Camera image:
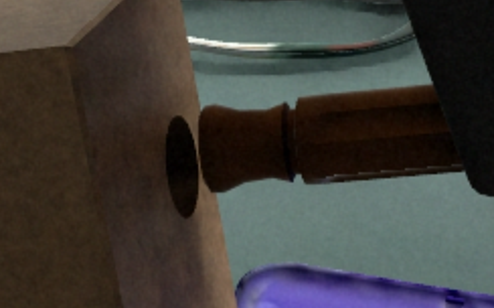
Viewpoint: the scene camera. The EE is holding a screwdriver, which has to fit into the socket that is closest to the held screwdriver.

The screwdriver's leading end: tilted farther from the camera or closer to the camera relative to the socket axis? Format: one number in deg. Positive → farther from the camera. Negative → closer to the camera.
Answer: -7
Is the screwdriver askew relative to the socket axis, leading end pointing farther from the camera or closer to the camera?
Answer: closer
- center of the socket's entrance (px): [182, 166]
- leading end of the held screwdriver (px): [205, 149]
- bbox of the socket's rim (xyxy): [165, 115, 198, 218]
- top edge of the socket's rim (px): [177, 115]
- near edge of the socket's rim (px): [166, 168]
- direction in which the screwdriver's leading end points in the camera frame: [-0.96, 0.07, 0.27]
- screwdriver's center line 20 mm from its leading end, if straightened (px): [387, 131]
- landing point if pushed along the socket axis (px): [181, 152]
